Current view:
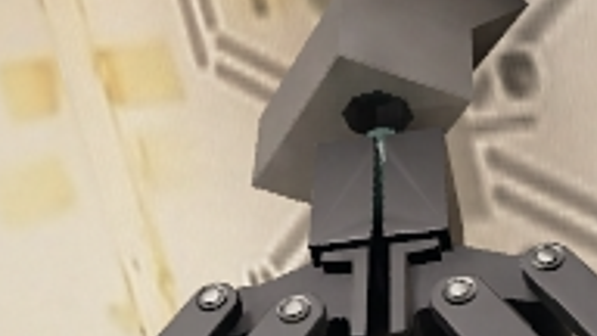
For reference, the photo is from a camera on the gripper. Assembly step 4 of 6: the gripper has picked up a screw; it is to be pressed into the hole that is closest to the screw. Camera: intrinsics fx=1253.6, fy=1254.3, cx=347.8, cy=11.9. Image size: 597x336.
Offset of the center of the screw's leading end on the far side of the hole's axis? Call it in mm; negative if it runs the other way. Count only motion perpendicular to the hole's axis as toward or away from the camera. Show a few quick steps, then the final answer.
Leading end at [380, 136], hole at [377, 115]
Gap along the axis ≈ 1.0 mm
Pushed straight in, it lands at [380, 130]
Its miss has a component of 15.0 px away from the camera
Scale that way ≈ 4.95 px/mm
Offset = 15.0 / 4.95 = 3.0 mm
Answer: 3.0

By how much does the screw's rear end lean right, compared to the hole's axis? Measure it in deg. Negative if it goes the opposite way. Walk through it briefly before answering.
Leading end at [380, 136]
10 mm back along its center line: [389, 198]
If it were straight, that would be at [378, 195]
The difference has a component of 10.5 px right
At about 7.76 px/mm, that's 10.5 / 7.76 = 1.4 mm
Its rear end leans asin(1.4 / 10) = 8° that way, so its leading end points left
Answer: 8

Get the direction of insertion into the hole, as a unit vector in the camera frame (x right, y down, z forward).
[0.04, -0.69, 0.72]

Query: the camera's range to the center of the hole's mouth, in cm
16.8 cm

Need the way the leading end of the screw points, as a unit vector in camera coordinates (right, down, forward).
[-0.10, -0.74, 0.67]

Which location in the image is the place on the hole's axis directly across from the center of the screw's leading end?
[377, 121]

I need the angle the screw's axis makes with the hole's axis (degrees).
9
